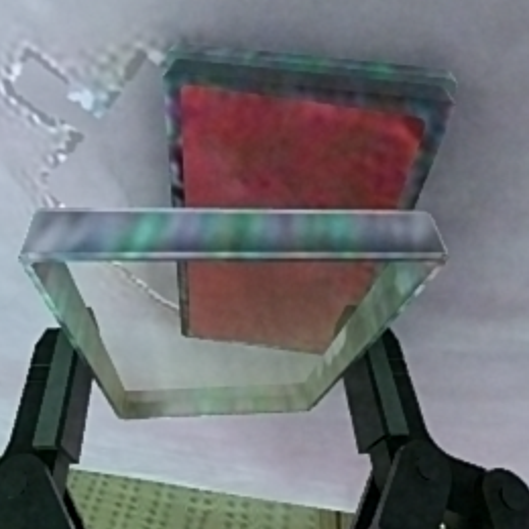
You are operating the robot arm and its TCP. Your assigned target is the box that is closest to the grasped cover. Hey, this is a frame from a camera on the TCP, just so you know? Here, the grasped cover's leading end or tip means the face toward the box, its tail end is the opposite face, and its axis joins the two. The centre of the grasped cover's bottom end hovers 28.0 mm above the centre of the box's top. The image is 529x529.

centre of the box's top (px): x=279, y=253
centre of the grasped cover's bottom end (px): x=223, y=333
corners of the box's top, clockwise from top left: x=160, y=69, x=460, y=100, x=353, y=368, x=179, y=336
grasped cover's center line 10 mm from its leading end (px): x=224, y=366
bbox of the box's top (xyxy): [160, 69, 460, 368]
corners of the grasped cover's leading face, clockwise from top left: x=28, y=206, x=437, y=210, x=308, y=387, x=120, y=392
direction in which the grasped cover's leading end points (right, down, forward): [-0.04, -0.77, 0.64]
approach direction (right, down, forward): [0.18, -0.60, 0.78]
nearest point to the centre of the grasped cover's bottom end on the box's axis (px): x=270, y=321
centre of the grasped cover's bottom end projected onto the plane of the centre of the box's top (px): x=238, y=266
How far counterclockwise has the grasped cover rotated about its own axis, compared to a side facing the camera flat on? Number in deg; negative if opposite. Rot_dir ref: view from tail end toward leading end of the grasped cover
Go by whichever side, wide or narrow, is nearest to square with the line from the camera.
-4
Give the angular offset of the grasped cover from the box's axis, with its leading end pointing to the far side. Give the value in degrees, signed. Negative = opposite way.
-12
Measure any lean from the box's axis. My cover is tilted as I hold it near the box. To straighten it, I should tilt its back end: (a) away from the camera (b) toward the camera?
b
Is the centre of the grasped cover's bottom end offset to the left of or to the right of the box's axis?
left
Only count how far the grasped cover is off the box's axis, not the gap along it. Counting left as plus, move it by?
-13.4 mm
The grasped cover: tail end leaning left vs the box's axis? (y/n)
no
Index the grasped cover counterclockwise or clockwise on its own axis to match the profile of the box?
counterclockwise
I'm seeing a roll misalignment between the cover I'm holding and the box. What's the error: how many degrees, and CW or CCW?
3° CW
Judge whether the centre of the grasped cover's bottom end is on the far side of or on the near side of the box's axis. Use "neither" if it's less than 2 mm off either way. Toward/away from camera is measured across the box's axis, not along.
far side
